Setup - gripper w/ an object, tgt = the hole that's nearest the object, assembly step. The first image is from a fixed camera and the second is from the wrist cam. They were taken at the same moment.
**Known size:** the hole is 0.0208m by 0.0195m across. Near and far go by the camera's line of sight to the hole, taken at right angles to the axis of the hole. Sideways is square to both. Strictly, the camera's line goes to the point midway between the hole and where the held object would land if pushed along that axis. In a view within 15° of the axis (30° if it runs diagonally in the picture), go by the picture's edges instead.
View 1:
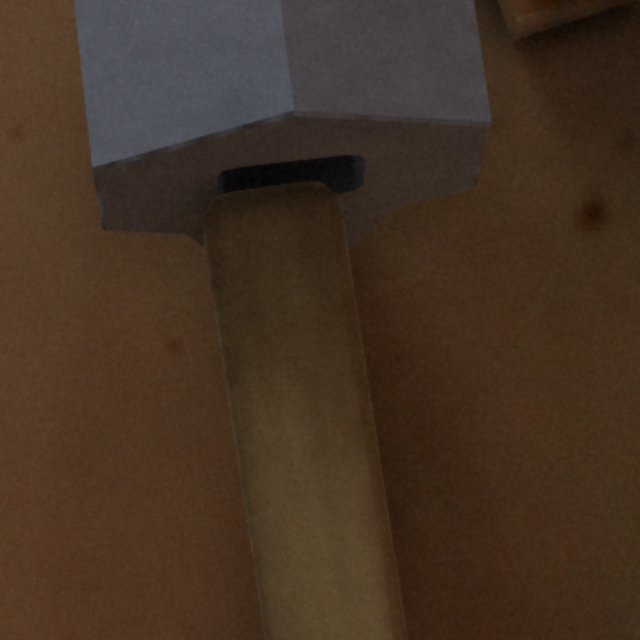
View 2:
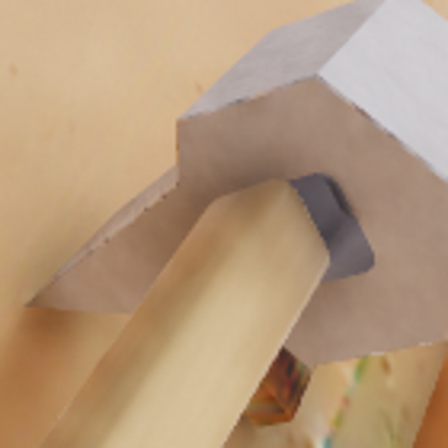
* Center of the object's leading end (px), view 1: [269, 206]
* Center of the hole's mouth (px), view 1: [291, 180]
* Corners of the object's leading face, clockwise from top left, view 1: [204, 192], [332, 175], [331, 219], [208, 236]
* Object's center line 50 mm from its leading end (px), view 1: [321, 545]
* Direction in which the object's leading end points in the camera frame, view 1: [-0.14, -0.91, 0.39]
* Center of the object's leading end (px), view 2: [274, 226]
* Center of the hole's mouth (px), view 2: [312, 230]
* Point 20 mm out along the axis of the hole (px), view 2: [264, 289]
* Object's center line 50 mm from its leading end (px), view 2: [172, 383]
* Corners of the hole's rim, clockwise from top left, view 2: [243, 193], [331, 168], [381, 269], [294, 289]
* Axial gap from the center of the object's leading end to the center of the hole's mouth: 2 mm
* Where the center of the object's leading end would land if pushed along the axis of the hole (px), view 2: [278, 222]
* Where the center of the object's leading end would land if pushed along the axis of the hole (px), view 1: [267, 194]
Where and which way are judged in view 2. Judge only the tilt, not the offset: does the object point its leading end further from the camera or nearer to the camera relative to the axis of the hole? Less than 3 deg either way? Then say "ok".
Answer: Further
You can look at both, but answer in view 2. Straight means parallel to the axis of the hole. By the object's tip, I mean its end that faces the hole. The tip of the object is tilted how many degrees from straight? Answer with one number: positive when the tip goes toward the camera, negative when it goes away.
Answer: -5°
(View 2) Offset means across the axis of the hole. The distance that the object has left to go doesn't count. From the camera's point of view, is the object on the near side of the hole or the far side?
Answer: The far side.
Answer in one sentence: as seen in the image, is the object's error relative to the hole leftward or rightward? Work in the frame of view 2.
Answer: Its error is leftward.
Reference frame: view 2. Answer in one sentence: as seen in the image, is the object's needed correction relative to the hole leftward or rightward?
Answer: Its needed correction is rightward.
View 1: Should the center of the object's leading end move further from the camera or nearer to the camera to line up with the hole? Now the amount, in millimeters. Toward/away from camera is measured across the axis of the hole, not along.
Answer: Nearer, 6 mm
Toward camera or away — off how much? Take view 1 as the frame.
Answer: 6 mm away from the camera.
